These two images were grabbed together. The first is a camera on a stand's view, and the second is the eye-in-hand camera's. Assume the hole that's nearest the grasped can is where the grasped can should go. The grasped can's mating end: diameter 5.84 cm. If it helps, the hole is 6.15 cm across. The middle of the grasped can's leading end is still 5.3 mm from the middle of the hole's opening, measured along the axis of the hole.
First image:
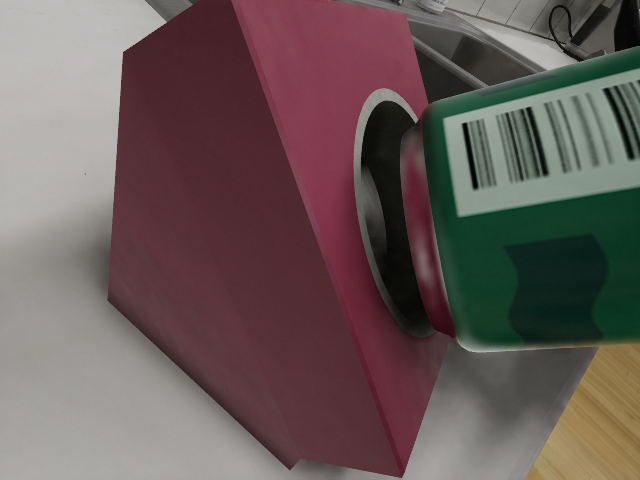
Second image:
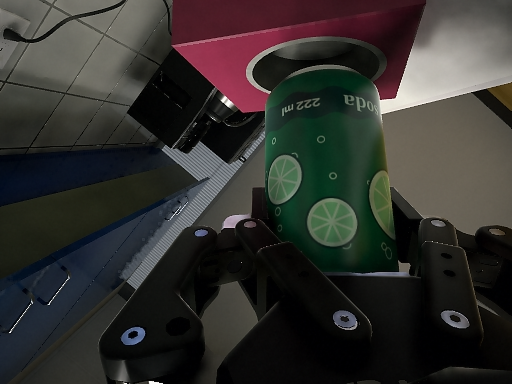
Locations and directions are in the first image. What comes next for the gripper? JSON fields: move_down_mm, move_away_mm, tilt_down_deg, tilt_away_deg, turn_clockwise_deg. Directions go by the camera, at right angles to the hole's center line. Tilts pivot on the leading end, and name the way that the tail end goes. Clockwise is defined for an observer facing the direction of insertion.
{"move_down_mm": -5.3, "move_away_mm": 11.7, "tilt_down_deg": 0, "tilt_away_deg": -12, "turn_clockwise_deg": 0}
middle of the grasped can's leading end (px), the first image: [421, 231]
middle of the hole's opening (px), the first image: [413, 212]
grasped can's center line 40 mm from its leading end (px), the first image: [613, 200]
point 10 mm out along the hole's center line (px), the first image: [450, 205]
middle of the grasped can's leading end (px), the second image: [319, 93]
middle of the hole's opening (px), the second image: [313, 73]
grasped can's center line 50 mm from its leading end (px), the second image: [324, 182]
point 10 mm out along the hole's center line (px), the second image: [313, 93]
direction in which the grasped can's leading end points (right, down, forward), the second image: [0.01, -0.96, 0.29]
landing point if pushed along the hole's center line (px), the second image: [319, 83]
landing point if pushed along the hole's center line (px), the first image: [401, 234]

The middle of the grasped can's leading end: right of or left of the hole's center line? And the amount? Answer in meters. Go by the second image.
right, 0.0028 m
